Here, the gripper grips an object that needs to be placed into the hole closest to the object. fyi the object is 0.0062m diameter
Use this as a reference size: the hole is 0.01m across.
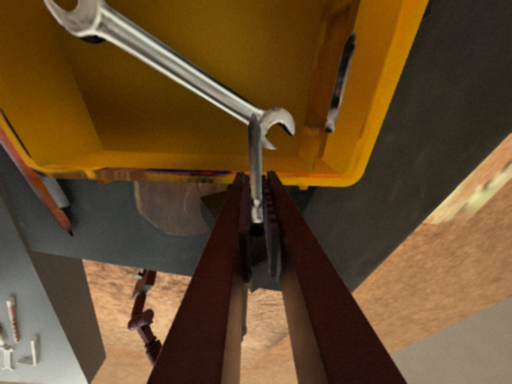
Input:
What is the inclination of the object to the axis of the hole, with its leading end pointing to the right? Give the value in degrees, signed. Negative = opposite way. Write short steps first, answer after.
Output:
Leading end at (257, 220)
50 mm back along its center line: (253, 121)
If it were straight, that would be at (262, 119)
The difference has a component of 9.1 px to the left
At about 2.34 px/mm, that's 9.1 / 2.34 = 3.9 mm
Its rear end leans asin(3.9 / 50) = 4° that way, so its leading end points to the right
=> 4
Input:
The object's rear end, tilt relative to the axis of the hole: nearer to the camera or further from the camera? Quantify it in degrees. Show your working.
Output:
If it were straight, the object would be seen about 53° from end-on
It's seen about 64° from end-on
Its rear end leans 64 - 53 = 11° further from the camera, so its leading end points nearer to the camera
=> 11° further
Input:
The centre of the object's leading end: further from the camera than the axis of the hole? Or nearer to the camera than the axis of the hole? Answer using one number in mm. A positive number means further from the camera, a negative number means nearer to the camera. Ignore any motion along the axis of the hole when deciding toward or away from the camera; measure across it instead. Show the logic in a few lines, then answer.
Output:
Leading end at (257, 220), hole at (255, 230)
Gap along the axis ≈ 7.2 mm
Pushed straight in, it lands at (257, 231)
Its miss has a component of 0.2 px nearer to the camera
Scale that way ≈ 1.19 px/mm
Offset = 0.2 / 1.19 = 0.2 mm
=> -0.2
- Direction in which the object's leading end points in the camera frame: [0.04, 0.96, 0.27]
